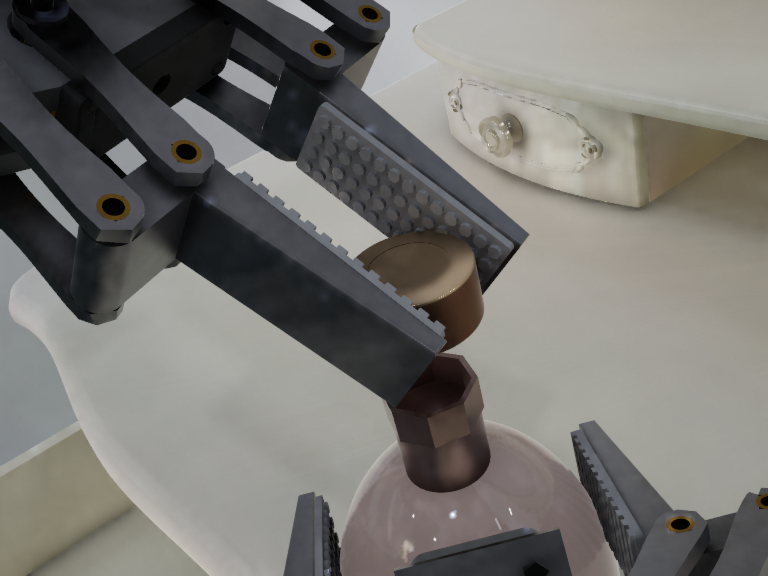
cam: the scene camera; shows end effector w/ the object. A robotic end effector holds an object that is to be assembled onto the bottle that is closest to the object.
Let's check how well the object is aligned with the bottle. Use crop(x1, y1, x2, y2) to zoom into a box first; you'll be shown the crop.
crop(340, 220, 570, 450)
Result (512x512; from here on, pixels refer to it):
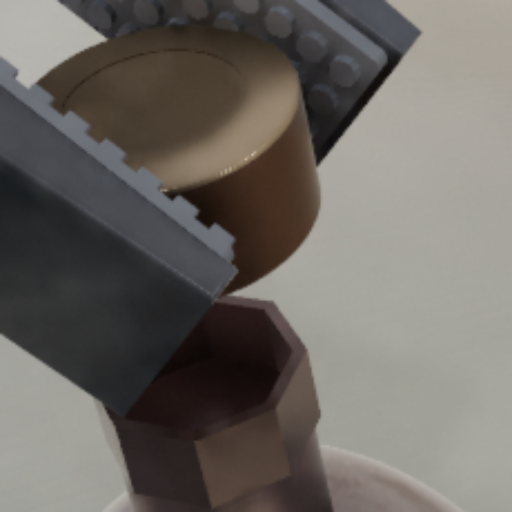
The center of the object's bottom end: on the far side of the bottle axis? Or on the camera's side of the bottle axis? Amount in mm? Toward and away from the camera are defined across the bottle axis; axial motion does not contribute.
1.1 mm to the camera's side
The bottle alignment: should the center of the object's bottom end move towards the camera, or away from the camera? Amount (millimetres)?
1.1 mm away
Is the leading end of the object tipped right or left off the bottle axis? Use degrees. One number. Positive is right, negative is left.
0
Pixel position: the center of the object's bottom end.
(179, 219)
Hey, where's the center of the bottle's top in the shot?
(195, 363)
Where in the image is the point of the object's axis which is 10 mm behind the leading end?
(160, 139)
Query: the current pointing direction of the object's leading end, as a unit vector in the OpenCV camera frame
[0.21, 0.80, 0.56]
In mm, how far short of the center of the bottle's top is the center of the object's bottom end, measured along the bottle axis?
20.1 mm
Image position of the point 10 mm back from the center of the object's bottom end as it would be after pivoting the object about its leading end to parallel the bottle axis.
(159, 140)
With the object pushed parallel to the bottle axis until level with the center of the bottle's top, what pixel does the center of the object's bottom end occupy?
(216, 364)
